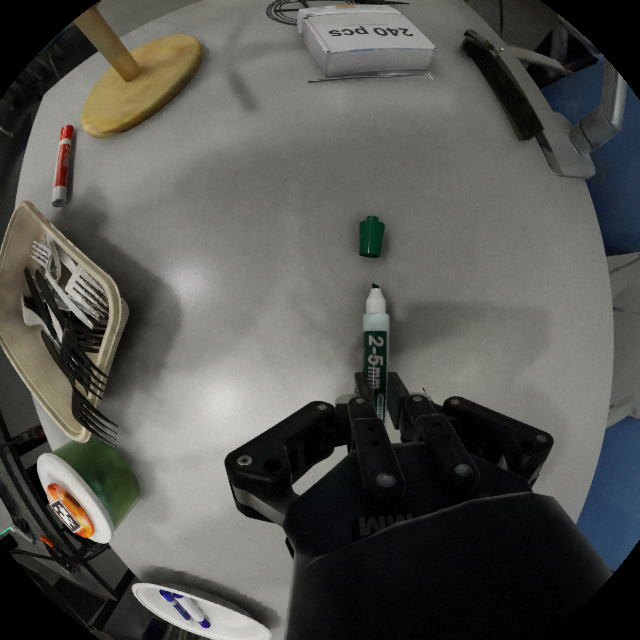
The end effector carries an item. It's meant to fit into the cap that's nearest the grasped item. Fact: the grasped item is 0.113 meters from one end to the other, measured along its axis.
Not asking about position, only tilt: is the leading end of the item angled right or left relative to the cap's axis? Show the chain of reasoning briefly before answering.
Leading end at x=374, y=282
50 mm back along its center line: x=374, y=357
If it were straight, that would be at x=366, y=355
The difference has a component of 7.5 px right
At about 1.49 px/mm, that's 7.5 / 1.49 = 5.0 mm
Its rear end leans asin(5.0 / 50) = 6° that way, so its leading end points left
Answer: left

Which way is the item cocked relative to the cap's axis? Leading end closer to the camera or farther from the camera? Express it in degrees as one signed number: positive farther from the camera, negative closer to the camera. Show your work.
If it were straight, the item would be seen about 84° from end-on
It's seen about 74° from end-on
Its rear end leans 84 - 74 = 10° closer to the camera, so its leading end points farther from the camera
Answer: 10

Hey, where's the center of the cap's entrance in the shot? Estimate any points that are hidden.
x=370, y=255

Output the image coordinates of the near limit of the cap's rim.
x=370, y=253

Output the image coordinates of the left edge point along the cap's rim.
x=360, y=254

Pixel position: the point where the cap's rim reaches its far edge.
x=370, y=257

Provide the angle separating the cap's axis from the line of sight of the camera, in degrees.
78

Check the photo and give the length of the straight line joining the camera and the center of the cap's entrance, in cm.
18.8 cm

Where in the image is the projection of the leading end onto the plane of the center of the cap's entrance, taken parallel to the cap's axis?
x=376, y=255
